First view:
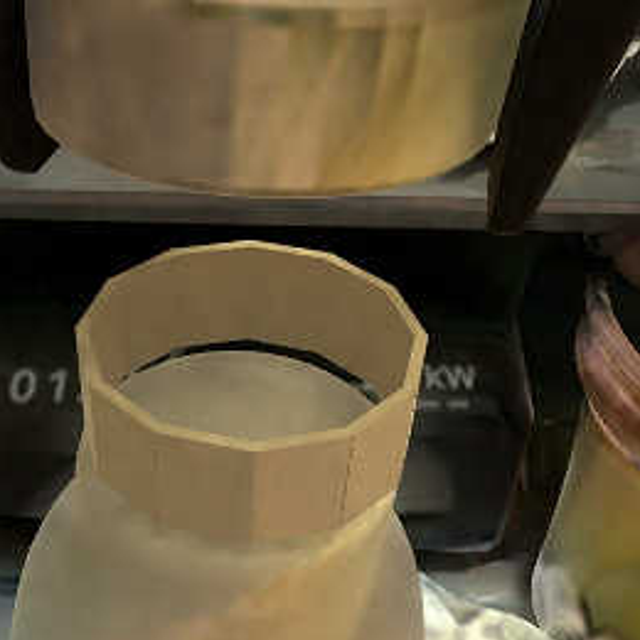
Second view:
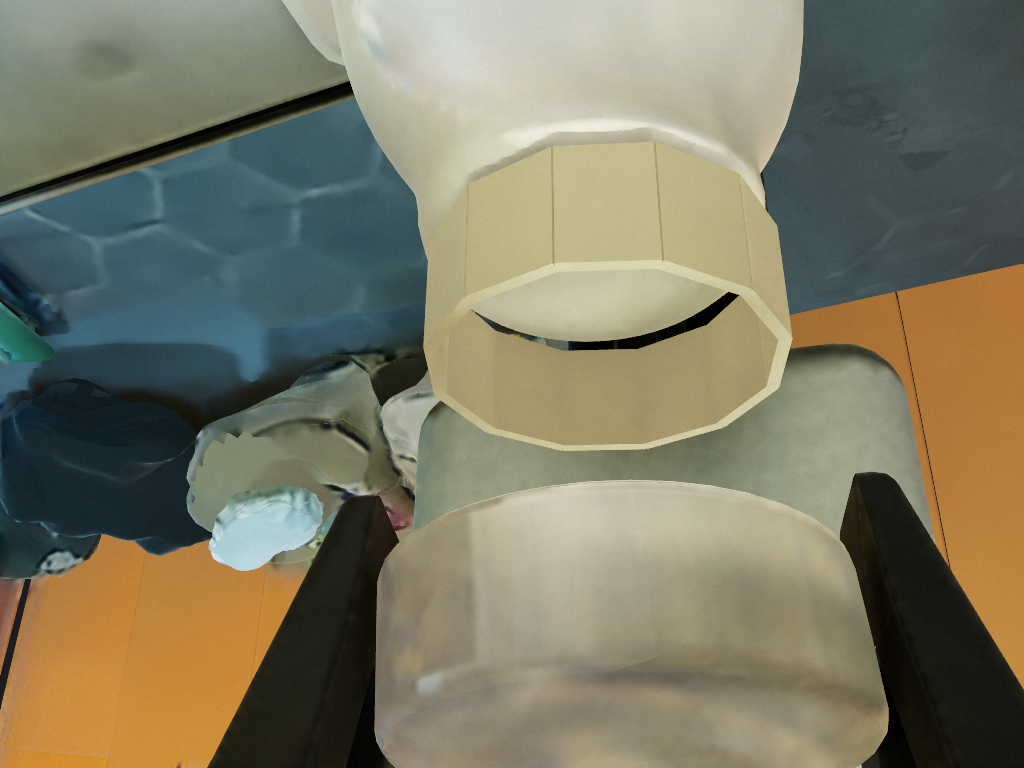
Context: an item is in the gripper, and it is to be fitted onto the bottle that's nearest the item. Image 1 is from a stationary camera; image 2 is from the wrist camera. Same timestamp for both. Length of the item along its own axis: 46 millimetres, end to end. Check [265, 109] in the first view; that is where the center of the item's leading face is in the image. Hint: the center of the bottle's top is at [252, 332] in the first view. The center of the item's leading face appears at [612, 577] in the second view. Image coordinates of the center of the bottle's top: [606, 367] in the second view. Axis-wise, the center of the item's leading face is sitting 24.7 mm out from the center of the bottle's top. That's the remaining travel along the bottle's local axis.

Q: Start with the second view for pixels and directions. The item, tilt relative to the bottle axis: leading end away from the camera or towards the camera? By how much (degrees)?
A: away, 1 deg
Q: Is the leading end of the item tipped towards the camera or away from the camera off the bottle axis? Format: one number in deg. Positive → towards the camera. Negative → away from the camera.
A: -1
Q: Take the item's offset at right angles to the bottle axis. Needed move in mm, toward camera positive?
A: -2.7 mm
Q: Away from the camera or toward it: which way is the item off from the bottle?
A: toward
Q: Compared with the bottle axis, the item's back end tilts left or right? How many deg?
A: left, 1 deg
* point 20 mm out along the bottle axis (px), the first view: [260, 167]
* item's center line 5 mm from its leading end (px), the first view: [267, 58]
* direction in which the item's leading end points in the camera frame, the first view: [-0.02, 0.75, 0.66]
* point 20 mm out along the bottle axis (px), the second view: [613, 541]
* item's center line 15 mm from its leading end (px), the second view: [615, 737]
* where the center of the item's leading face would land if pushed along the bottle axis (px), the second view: [603, 354]
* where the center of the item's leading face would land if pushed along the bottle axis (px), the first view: [256, 318]
